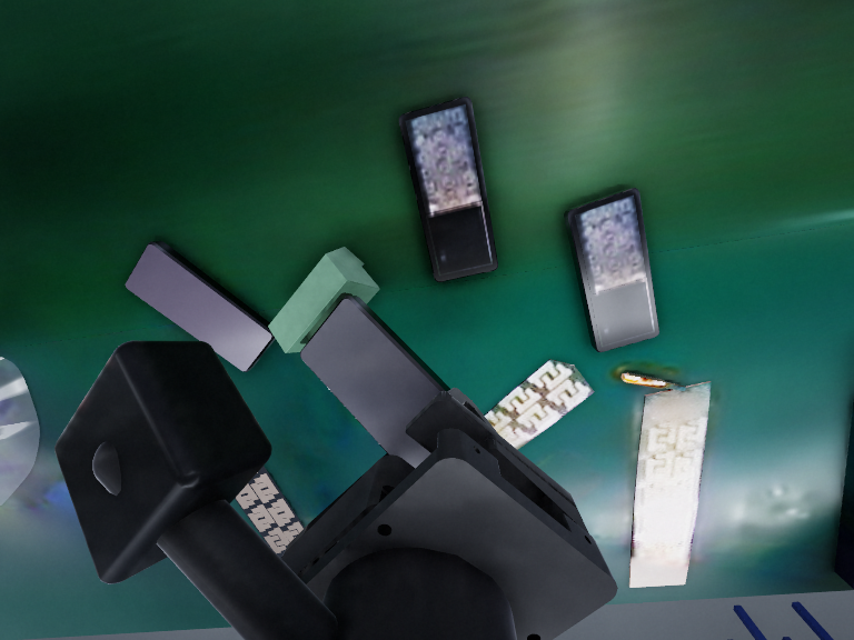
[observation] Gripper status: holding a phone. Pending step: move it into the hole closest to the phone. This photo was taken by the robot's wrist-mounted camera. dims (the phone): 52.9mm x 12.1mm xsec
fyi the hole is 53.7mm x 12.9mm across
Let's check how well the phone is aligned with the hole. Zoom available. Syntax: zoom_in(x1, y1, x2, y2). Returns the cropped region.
zoom_in(160, 140, 480, 460)
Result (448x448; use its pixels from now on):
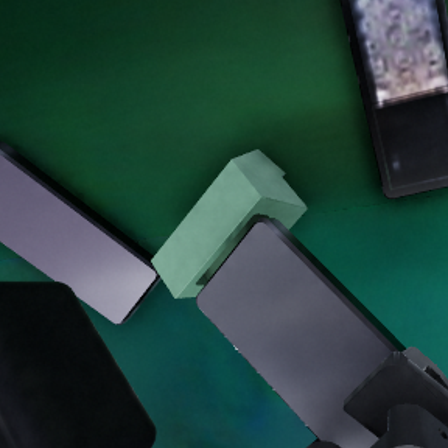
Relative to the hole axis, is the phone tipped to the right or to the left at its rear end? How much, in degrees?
right, 7°
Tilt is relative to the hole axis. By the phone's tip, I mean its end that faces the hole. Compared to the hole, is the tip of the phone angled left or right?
Left.
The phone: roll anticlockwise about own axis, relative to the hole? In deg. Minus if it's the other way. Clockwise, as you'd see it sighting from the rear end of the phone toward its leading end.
-1
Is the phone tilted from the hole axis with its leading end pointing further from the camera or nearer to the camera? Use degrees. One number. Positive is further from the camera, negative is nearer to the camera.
-7
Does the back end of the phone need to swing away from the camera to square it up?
No
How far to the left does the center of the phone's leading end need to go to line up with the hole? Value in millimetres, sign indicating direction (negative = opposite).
-2
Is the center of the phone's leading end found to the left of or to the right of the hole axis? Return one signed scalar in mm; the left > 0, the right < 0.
2
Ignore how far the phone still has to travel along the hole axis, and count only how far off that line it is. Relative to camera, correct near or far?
Far
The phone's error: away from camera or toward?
Toward the camera.
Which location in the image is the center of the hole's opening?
(232, 251)
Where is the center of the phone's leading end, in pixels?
(231, 257)
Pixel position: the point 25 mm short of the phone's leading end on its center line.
(268, 297)
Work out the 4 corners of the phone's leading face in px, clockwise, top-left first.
(258, 215), (271, 215), (207, 295), (191, 299)
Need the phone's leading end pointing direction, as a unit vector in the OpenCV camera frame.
[-0.71, -0.69, 0.17]
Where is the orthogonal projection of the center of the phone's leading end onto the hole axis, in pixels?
(253, 280)
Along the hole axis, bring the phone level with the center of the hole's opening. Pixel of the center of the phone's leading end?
(207, 224)
